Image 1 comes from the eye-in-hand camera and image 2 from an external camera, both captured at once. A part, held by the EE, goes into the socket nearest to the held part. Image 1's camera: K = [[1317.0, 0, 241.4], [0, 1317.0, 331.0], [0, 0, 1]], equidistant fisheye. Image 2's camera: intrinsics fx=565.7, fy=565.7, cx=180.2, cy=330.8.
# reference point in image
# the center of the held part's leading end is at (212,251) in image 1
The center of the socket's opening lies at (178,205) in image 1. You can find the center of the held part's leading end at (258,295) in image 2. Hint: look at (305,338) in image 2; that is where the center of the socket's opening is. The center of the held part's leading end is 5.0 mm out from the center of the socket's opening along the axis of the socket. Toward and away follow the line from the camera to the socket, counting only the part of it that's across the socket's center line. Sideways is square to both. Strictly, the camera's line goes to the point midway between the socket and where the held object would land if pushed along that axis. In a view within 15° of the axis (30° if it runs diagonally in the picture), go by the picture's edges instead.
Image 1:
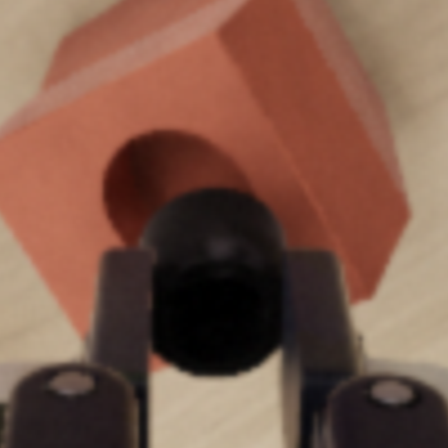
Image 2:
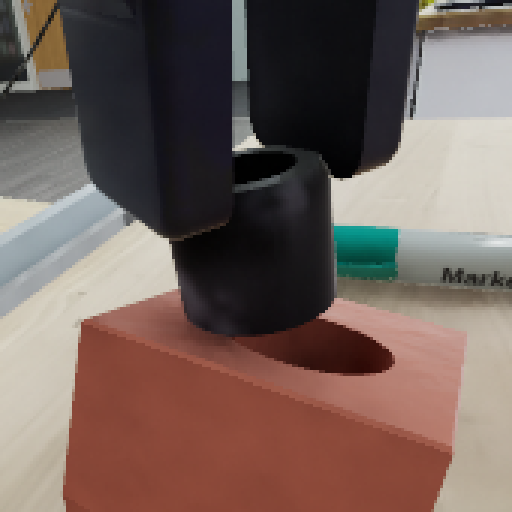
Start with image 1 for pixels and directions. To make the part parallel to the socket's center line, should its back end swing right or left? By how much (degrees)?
19 degrees left
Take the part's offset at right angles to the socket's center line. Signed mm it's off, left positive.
-7.7 mm
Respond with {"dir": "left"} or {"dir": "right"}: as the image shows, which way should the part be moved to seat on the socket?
{"dir": "left"}
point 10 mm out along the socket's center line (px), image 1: (151,238)
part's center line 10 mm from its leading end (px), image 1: (215,290)
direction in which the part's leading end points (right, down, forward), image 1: [-0.06, -0.57, 0.82]
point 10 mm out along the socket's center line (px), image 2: (323,267)
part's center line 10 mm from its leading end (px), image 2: (249,224)
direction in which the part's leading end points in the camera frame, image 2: [0.18, 0.85, 0.49]
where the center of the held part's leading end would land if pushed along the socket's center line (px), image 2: (250,331)
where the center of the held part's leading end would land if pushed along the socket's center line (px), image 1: (224,234)
